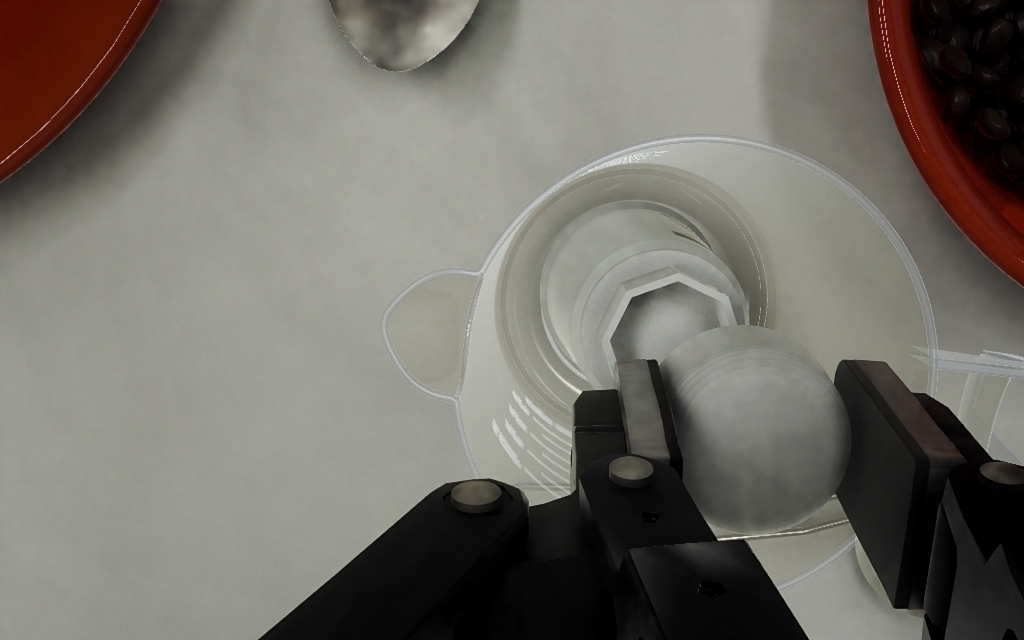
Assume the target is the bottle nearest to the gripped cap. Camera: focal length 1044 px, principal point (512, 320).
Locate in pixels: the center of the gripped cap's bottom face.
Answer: (738, 422)
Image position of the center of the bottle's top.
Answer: (673, 343)
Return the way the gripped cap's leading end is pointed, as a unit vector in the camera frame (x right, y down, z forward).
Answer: [0.03, -0.13, 0.99]
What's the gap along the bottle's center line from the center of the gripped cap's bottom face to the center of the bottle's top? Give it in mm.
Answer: Unclear from nearly end-on: about 23 to 43 mm. A look from the side would help.
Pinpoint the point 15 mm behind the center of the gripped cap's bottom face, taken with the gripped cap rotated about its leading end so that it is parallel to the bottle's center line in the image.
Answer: (761, 450)
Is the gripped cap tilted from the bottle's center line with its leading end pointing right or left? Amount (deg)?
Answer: right, 2°
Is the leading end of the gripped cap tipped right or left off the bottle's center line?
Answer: right
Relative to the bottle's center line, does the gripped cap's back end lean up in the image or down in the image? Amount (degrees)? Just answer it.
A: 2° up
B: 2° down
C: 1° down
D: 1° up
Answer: A
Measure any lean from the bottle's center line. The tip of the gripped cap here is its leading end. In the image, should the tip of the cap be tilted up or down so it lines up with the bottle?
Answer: up
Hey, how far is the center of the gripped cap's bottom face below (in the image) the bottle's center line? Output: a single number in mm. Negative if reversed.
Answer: 8
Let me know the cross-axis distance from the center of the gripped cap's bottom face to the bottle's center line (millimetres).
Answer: 11 mm
